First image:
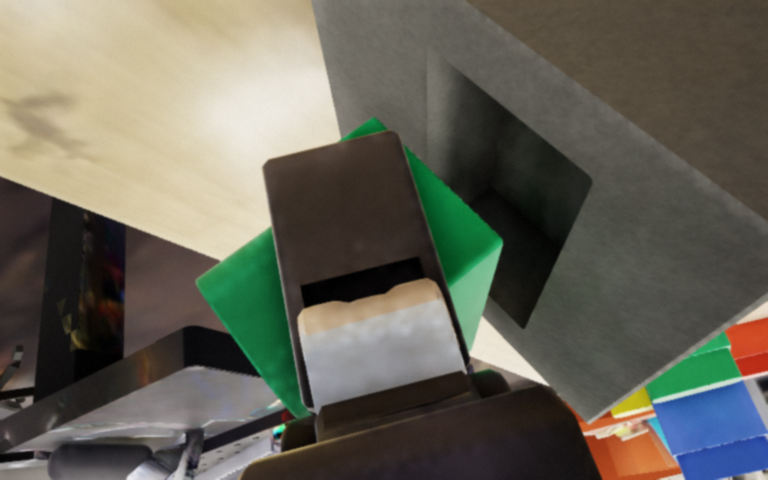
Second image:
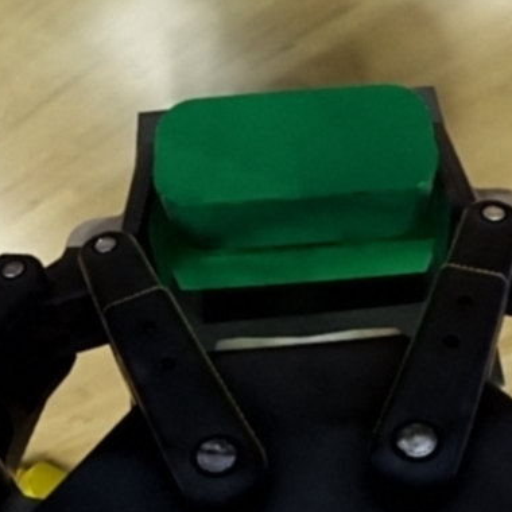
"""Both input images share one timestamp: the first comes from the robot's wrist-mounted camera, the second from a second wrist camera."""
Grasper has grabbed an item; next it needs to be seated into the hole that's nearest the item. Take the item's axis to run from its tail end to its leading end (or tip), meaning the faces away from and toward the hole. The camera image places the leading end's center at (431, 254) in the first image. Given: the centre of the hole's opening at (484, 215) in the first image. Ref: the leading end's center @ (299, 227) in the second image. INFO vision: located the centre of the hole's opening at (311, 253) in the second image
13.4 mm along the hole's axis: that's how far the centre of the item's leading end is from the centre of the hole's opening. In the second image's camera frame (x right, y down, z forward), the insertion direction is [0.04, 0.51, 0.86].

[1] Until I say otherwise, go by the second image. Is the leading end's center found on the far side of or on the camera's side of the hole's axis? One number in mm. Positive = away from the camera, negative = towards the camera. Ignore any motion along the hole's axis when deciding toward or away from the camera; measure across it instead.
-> 1.2

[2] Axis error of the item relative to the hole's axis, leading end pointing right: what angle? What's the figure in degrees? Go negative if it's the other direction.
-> 1

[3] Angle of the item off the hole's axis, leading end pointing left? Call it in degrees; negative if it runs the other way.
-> -1

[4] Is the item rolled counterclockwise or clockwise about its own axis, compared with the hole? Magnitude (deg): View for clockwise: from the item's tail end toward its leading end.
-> 1° clockwise
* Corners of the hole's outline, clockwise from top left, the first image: (427, 44), (594, 179), (523, 330), (427, 234)
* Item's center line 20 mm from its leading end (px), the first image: (355, 315)
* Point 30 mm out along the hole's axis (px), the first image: (372, 304)
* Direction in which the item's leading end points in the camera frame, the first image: [0.77, -0.59, 0.23]
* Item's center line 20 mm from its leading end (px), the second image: (297, 188)
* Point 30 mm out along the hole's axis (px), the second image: (310, 199)
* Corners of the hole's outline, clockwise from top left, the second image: (189, 208), (418, 187), (441, 300), (192, 324)
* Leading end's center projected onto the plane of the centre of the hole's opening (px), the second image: (300, 249)
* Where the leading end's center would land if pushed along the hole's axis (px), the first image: (478, 217)
